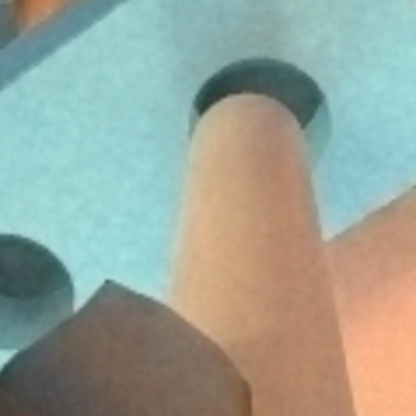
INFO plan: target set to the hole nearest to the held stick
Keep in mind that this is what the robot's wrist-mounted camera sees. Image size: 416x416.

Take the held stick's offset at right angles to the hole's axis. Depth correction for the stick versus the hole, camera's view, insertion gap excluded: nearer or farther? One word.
nearer

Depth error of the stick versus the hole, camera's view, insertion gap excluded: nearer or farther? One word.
farther

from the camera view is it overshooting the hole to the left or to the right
to the left

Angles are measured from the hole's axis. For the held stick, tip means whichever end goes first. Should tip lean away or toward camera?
toward
